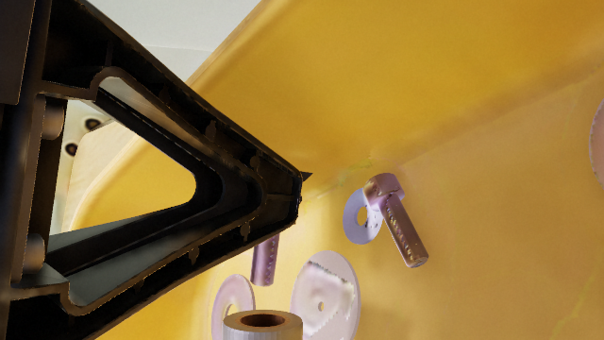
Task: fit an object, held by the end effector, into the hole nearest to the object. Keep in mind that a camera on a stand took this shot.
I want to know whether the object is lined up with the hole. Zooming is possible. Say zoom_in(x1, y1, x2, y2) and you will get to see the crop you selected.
zoom_in(180, 200, 320, 340)
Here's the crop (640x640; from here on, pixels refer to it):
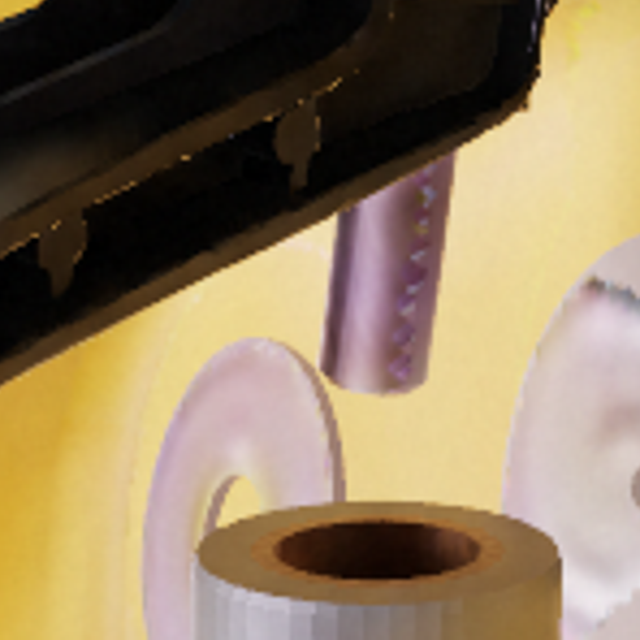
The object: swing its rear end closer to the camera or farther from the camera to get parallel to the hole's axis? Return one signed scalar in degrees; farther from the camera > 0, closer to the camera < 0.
2
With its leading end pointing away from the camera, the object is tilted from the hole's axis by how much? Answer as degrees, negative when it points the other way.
2
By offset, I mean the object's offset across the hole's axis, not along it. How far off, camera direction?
7.2 mm too far from the camera.
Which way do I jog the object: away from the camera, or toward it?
toward
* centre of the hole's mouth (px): (377, 549)
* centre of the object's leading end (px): (370, 383)
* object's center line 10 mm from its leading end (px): (393, 206)
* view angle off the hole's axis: 74°
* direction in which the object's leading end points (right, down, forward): [-0.13, 0.99, 0.06]
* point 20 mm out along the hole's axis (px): (382, 172)
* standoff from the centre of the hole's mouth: 7.2 mm
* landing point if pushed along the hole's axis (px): (369, 512)
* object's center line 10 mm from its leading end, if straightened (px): (372, 203)
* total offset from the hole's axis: 7.2 mm
